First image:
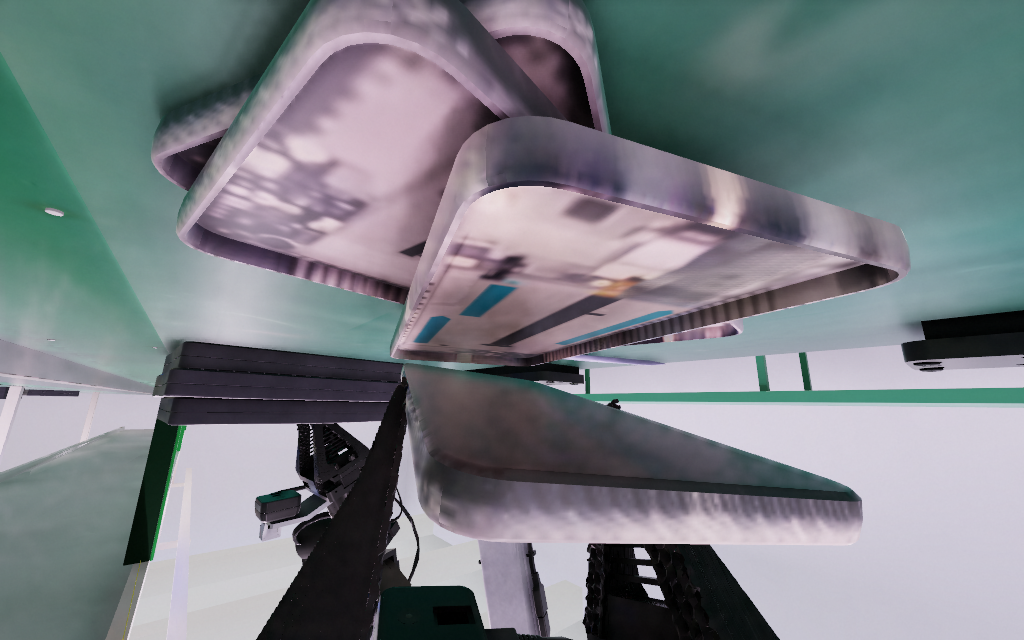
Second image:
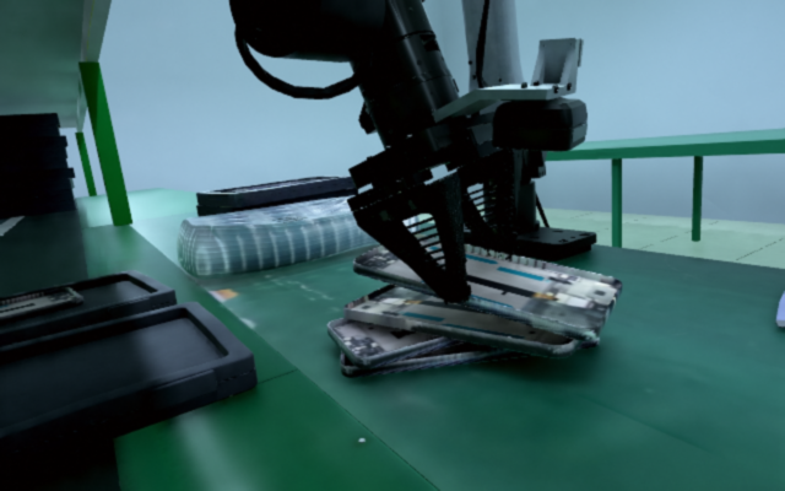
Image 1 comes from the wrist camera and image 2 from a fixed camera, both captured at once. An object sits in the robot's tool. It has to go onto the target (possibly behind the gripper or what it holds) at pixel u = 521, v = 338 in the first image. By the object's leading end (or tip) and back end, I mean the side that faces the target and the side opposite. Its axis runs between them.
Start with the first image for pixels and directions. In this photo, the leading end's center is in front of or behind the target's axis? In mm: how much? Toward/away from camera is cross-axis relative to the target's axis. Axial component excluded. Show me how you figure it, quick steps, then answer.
The first image: leading end at (518, 394), target at (521, 338)
The second image: leading end at (479, 281), target at (463, 305)
Let g be the gap along the axis, d the offset away from the first image's camera, and s the offset to the right in the first image
s ≈ -0.6 mm
In the first image it looks 19.5 mm out along the axis: 0.98 g + 0.18 d = 19.5
In the second image it looks 12.1 mm across the axis (right is positive): 0.99 d + 0.15 s = 12.1
Solving: g = 17.6 mm, d = 12.3 mm
Final answer: 12.3 mm behind
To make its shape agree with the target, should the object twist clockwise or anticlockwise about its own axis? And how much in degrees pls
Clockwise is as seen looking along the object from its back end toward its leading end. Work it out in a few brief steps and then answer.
Across its leading end, its midline runs from (408, 379) to (612, 406)
Matched to the target, that would run from (408, 379) to (610, 405)
So it's rolled about 2° anticlockwise
Final answer: 2° clockwise
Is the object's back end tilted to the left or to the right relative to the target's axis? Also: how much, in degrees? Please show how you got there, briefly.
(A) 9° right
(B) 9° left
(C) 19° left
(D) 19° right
Leading end at (518, 394)
10 mm back along its center line: (514, 422)
If it were straight, that would be at (518, 423)
The difference has a component of 4.2 px to the left
At about 2.88 px/mm, that's 4.2 / 2.88 = 1.5 mm
Its back end leans asin(1.5 / 10) = 9° that way, so its leading end points to the right
Final answer: B
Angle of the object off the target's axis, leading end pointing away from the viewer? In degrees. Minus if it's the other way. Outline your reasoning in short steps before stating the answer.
If it were straight, the object would be seen about 88° from end-on
It's seen about 96° from end-on
Its back end leans 96 - 88 = 8° away from the viewer, so its leading end points toward the viewer
Final answer: -8
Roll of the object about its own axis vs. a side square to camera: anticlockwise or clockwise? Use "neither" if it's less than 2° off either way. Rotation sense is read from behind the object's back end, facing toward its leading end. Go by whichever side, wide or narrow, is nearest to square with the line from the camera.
Clockwise
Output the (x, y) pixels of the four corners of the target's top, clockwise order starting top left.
(473, 153), (943, 274), (528, 367), (387, 358)
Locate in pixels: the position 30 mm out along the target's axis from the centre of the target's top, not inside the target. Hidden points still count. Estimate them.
(520, 433)
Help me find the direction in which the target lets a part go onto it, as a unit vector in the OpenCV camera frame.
[0.02, -0.97, 0.23]
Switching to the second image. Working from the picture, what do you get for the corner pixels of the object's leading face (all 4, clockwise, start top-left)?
(348, 272), (406, 239), (623, 290), (594, 346)
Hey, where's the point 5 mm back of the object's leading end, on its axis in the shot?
(479, 274)
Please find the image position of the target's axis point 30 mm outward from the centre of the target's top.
(460, 263)
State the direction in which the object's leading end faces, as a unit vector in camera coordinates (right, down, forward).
[0.01, 0.93, 0.37]
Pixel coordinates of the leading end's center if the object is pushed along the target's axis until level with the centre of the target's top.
(481, 305)
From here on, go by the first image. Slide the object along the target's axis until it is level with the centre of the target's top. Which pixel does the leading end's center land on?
(519, 344)
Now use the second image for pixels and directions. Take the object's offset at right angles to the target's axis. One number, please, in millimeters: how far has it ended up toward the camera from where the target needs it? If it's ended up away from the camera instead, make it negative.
+2.2 mm
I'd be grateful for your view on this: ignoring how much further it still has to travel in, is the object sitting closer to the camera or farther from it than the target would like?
closer
